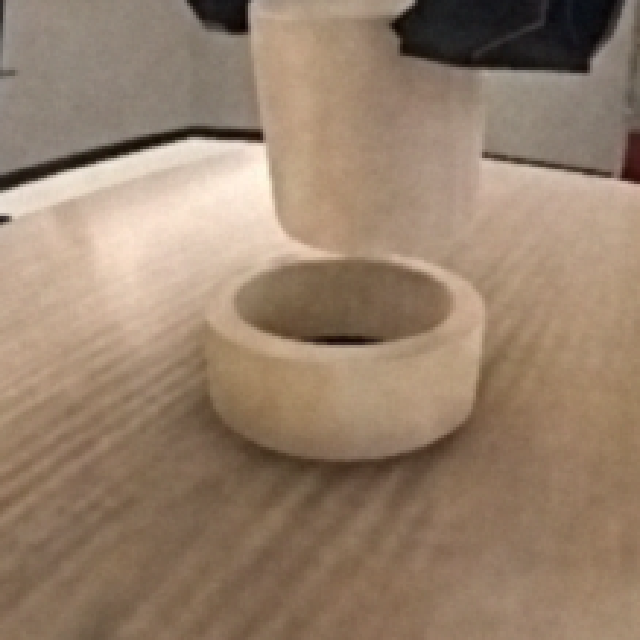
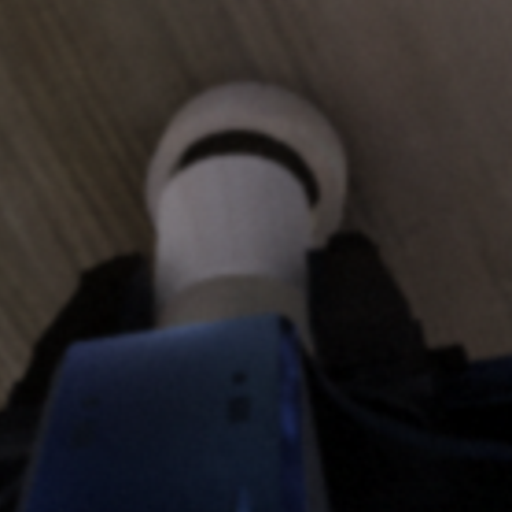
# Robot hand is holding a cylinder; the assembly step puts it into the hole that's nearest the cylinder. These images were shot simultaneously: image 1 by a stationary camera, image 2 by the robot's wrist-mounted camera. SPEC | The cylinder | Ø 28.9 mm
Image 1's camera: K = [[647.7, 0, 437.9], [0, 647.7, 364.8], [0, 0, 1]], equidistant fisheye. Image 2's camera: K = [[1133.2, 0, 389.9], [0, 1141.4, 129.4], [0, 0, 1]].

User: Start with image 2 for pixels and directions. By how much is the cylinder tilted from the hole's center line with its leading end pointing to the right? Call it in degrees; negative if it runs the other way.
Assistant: -13
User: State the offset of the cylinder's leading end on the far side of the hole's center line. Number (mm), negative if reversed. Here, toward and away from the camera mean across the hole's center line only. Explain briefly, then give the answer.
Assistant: Image 2: leading end at (234, 210), hole at (243, 201)
Image 1: leading end at (376, 199), hole at (344, 293)
Let g be the gap along the axis, d the offset away from image 2's camera, and s the offset to the right in image 2
s ≈ -1.1 mm
In image 2 it looks 2.3 mm out along the axis: 0.5 g + 0.87 d = 2.3
In image 1 it looks 13.5 mm out along the axis: 0.93 g - 0.13 d - 0.35 s = 13.5
Solving: g = 13.4 mm, d = -5.1 mm
Answer: -5.1
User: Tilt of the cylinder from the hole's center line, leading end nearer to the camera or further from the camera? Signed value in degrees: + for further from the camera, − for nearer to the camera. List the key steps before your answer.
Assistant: Leading end at (234, 210)
20 mm back along its center line: (236, 286)
If it were straight, that would be at (216, 264)
The difference has a component of 17.8 px further from the camera
At about 4.73 px/mm, that's 17.8 / 4.73 = 3.8 mm
Its rear end leans asin(3.8 / 20) = 11° that way, so its leading end points nearer to the camera
Answer: -11
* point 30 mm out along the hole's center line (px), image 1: (350, 82)
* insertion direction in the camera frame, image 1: [-0.07, 0.88, 0.47]
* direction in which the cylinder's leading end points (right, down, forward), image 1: [-0.01, 0.70, 0.71]
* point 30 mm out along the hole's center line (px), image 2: (218, 279)
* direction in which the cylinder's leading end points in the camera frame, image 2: [-0.13, -0.63, 0.77]
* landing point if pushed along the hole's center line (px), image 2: (244, 179)
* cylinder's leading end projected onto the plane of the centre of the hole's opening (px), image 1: (373, 286)
